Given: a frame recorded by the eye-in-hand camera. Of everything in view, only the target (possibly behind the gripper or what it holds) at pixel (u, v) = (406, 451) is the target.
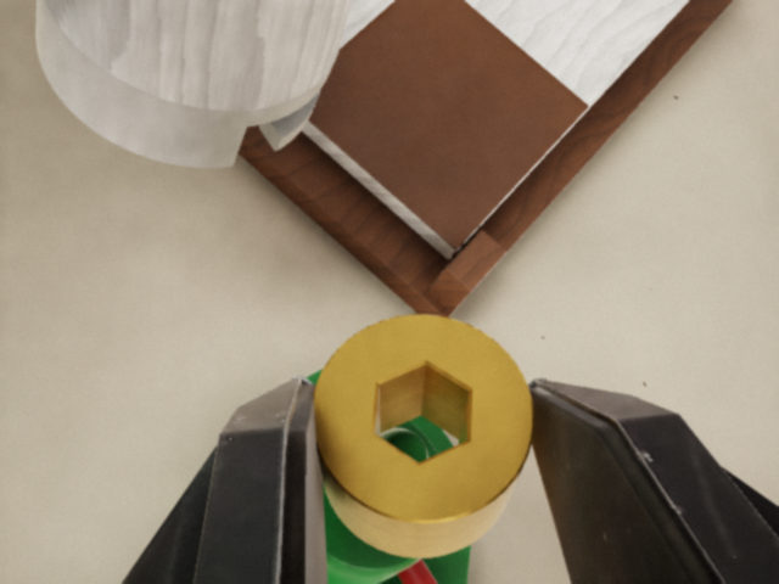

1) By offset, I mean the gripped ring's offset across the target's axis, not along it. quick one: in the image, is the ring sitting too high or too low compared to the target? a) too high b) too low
b
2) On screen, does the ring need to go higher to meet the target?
Yes
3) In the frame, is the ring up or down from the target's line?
It's down from the line in the frame.
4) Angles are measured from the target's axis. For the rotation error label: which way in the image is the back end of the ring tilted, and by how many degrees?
Left, 18.5°
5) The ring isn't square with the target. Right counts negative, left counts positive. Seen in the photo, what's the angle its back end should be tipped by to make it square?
-18.5°
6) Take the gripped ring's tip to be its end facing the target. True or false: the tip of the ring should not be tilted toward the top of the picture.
False
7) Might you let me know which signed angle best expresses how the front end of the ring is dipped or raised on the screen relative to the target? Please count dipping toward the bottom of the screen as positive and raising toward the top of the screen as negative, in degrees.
+1.7°
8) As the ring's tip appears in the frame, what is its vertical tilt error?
Tip tilted down
